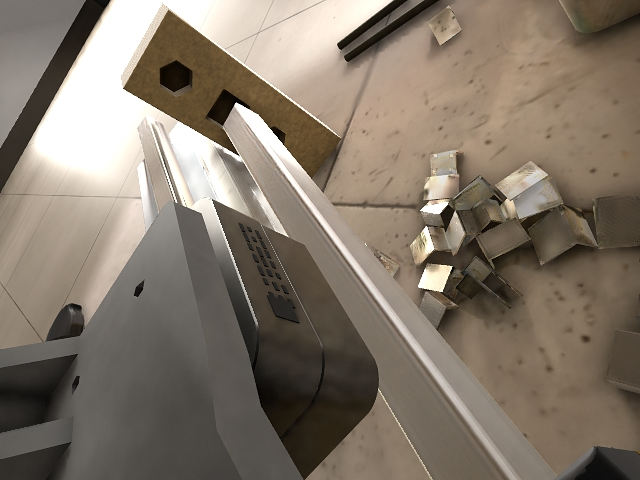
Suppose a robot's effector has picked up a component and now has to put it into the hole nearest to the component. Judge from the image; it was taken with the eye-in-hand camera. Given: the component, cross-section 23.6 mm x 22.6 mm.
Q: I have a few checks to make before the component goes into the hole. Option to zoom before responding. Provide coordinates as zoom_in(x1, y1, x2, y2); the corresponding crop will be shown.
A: zoom_in(180, 50, 300, 170)
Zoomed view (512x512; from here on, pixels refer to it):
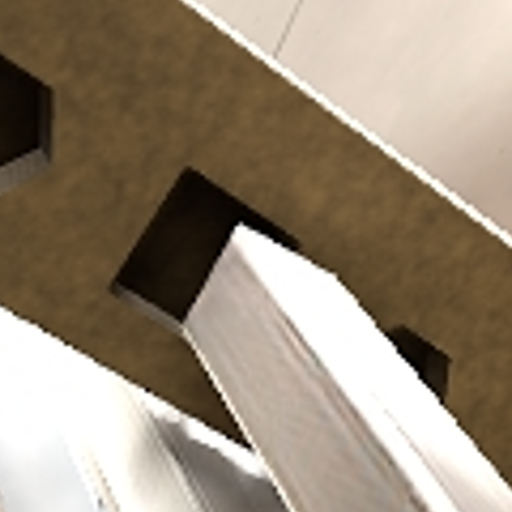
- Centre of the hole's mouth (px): [206, 266]
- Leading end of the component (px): [259, 303]
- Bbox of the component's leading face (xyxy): [180, 222, 337, 379]
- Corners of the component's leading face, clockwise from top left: [238, 222], [337, 278], [279, 379], [180, 329]
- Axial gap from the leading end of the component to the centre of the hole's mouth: 6.9 mm
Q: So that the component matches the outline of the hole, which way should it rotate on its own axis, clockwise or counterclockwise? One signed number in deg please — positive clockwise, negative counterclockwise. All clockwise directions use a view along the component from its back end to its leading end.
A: 5
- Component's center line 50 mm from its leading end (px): [325, 396]
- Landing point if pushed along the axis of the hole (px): [250, 292]
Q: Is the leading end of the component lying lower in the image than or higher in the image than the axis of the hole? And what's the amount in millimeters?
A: Lower, 6.3 mm
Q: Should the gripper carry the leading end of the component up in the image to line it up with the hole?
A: Yes
